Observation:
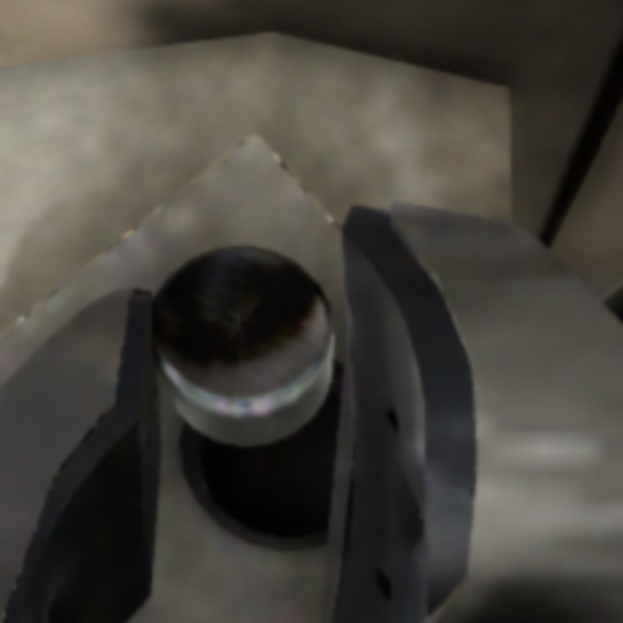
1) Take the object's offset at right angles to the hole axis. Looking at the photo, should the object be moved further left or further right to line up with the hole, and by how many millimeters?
Further right, 3.3 mm
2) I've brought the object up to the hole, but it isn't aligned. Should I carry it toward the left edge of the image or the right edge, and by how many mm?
The right edge, 3.3 mm
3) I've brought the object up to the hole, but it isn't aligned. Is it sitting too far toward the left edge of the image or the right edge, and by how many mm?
The left edge, 3.3 mm
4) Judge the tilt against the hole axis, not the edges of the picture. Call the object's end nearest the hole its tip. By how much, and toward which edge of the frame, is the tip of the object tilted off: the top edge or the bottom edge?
3° toward the bottom edge
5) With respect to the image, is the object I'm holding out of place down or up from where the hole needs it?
up
